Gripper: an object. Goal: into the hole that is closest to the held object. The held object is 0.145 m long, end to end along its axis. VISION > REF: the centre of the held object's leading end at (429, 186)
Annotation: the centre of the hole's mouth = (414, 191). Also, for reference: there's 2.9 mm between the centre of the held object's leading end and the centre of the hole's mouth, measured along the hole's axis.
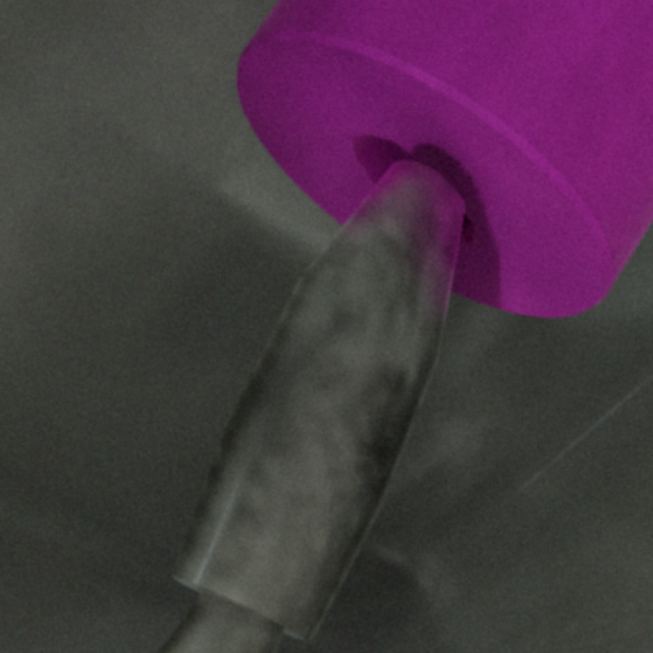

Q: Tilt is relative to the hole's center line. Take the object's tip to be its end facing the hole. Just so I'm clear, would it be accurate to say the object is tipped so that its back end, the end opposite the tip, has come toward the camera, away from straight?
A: Yes
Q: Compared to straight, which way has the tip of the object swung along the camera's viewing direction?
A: Away from the camera
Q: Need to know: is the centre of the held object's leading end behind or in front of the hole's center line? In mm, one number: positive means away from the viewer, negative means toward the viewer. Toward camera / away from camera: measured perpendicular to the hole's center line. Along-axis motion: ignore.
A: -9.6
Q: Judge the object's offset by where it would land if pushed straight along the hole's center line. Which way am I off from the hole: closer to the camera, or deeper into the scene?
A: Closer to the camera.
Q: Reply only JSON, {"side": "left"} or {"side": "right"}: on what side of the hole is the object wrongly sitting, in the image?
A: {"side": "right"}
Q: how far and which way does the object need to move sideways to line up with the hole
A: 0.8 mm left
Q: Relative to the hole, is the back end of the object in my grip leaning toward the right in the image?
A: Yes
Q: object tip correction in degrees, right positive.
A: 9
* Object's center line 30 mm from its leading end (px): (269, 552)
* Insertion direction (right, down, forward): [0.54, -0.83, 0.15]
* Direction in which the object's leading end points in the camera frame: [0.40, -0.90, 0.19]
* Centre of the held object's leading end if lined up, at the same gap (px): (395, 219)
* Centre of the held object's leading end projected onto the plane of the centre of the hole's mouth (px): (449, 156)
